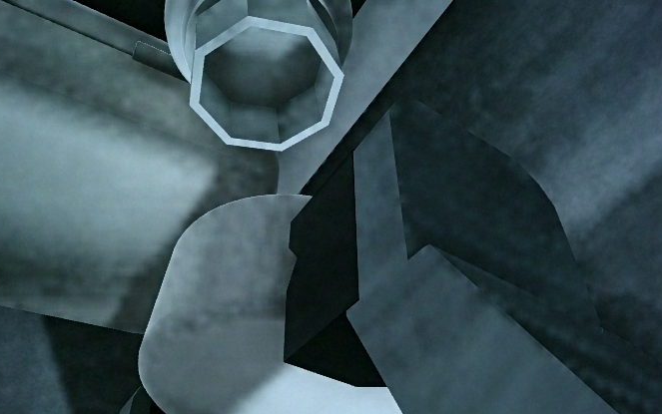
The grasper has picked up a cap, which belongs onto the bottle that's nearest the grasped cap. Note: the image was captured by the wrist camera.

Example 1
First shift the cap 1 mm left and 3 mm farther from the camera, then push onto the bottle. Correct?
No. That move goes the wrong way. Swing the cap's rear end 11.0 degrees right, pivoting on its leading end. Shift the cap 1 mm left and 3 mm closer to the camera. Then slide it straight on.

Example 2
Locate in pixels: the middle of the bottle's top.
(266, 90)

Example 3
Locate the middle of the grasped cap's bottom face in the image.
(298, 287)

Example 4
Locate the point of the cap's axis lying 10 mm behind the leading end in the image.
(288, 361)

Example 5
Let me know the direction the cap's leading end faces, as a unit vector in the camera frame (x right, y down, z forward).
[0.07, -0.72, 0.70]

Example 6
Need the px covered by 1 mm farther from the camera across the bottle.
5.6

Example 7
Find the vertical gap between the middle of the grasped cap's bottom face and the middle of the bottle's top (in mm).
37 mm

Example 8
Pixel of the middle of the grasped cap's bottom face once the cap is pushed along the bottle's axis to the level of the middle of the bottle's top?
(277, 107)
